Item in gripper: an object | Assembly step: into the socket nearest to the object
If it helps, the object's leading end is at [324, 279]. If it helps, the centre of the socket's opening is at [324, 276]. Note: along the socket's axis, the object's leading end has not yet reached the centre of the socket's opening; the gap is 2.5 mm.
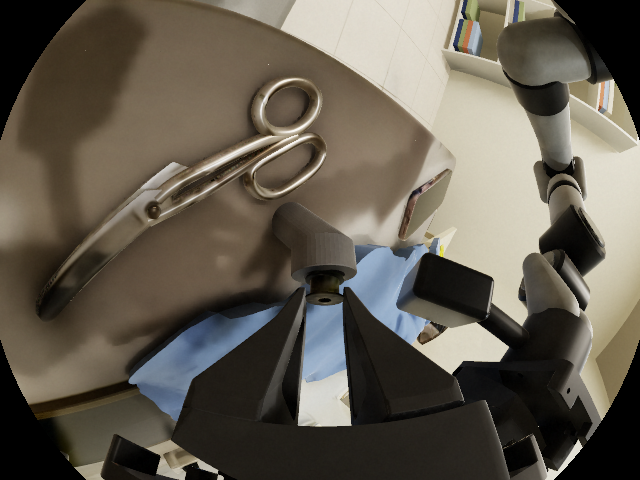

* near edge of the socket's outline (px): [323, 269]

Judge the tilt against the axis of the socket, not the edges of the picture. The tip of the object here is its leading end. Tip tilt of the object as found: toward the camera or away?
As found, the tip is tilted 7° away from the camera.

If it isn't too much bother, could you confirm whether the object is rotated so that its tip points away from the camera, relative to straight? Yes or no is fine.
Yes
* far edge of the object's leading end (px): [325, 286]
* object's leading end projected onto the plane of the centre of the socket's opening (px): [324, 274]
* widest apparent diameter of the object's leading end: 39 px
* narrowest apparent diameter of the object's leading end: 16 px
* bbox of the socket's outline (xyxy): [303, 269, 344, 281]
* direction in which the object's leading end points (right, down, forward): [0.01, -0.84, 0.55]
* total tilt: 8°
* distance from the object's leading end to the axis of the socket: 2.6 mm
